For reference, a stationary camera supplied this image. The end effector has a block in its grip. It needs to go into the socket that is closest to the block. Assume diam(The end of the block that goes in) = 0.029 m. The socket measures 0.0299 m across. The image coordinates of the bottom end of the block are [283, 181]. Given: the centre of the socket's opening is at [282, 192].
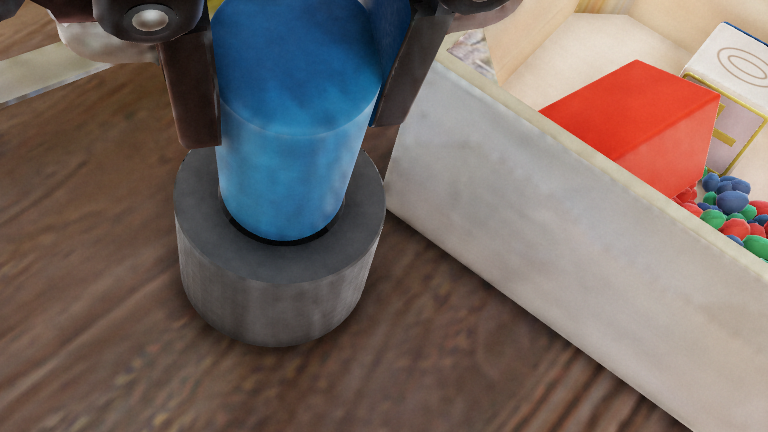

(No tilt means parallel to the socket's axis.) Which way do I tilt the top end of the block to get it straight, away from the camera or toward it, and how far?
Away from the camera, 16 degrees
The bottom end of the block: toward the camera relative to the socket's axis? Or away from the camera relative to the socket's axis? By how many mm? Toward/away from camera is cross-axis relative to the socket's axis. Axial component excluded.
0 mm
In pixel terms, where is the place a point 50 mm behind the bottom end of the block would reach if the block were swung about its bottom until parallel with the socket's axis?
[300, 17]
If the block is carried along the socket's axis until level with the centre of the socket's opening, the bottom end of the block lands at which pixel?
[282, 193]
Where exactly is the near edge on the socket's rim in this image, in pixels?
[276, 246]
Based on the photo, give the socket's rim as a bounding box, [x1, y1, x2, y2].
[218, 143, 345, 246]
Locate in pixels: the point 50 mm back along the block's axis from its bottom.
[294, 79]
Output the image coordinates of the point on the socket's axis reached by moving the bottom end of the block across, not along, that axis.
[283, 180]
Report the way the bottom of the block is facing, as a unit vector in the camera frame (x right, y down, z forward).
[-0.16, 0.31, 0.94]
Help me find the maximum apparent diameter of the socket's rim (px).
127 px
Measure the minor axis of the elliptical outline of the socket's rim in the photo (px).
103 px
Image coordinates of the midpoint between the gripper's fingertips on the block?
[288, 88]
